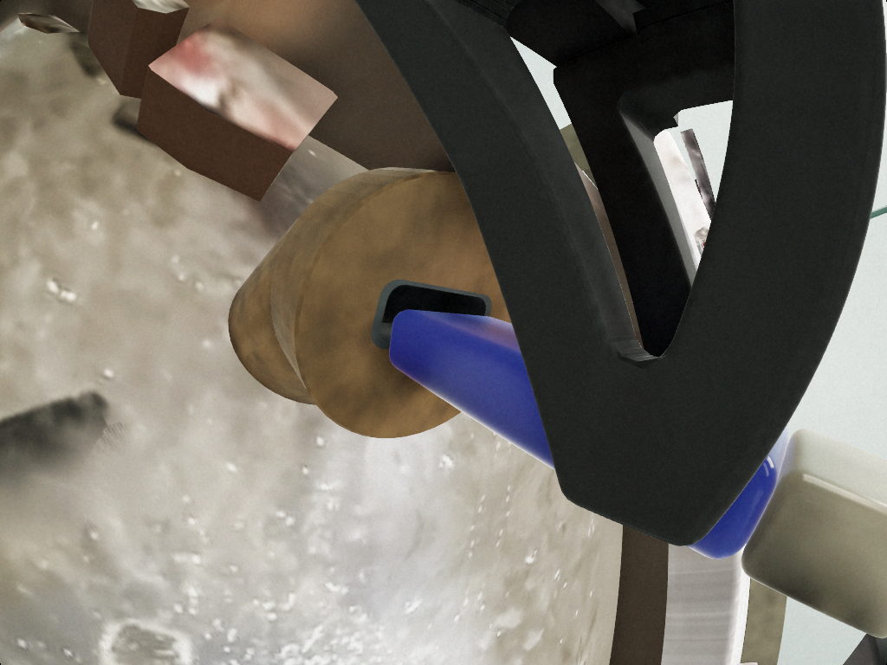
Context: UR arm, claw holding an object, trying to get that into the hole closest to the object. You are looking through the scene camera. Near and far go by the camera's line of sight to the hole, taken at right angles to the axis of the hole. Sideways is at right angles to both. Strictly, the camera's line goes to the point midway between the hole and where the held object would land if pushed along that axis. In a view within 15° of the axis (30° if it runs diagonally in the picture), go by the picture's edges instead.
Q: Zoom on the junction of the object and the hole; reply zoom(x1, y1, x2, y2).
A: zoom(260, 110, 800, 650)
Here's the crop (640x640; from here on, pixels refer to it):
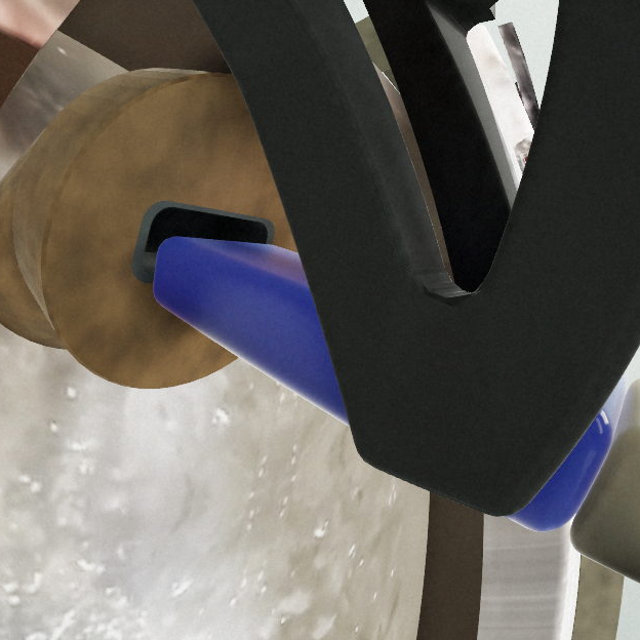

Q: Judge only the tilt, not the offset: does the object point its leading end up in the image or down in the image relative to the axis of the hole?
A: Down

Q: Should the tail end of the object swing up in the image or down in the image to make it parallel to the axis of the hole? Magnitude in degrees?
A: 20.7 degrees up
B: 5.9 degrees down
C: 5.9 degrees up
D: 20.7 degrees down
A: B

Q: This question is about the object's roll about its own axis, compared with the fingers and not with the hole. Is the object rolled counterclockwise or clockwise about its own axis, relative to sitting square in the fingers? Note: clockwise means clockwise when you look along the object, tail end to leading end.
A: Clockwise

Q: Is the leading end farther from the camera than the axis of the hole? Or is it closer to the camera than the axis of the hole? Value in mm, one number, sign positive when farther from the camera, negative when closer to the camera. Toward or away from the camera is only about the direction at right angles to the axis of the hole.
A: 1.4

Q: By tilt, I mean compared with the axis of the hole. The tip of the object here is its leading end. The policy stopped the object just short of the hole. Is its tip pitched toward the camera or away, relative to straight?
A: Its tip is pitched away from the camera.

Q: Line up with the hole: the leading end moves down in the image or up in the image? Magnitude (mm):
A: Up, 2.7 mm

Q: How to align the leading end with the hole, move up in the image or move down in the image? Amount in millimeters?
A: Up, 2.7 mm

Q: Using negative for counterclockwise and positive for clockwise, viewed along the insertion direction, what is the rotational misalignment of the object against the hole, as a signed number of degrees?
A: -2.8°

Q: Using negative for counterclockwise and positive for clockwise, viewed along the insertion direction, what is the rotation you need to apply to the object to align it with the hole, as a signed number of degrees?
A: +2.8°

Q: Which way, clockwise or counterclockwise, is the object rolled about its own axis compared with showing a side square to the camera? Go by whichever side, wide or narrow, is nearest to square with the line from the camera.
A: Counterclockwise
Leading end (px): (213, 270)
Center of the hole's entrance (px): (210, 248)
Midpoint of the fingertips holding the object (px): (495, 438)
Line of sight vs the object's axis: 37.3 degrees
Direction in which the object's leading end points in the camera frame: [-0.56, -0.24, 0.80]
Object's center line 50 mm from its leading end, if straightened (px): (491, 456)
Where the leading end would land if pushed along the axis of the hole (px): (206, 265)
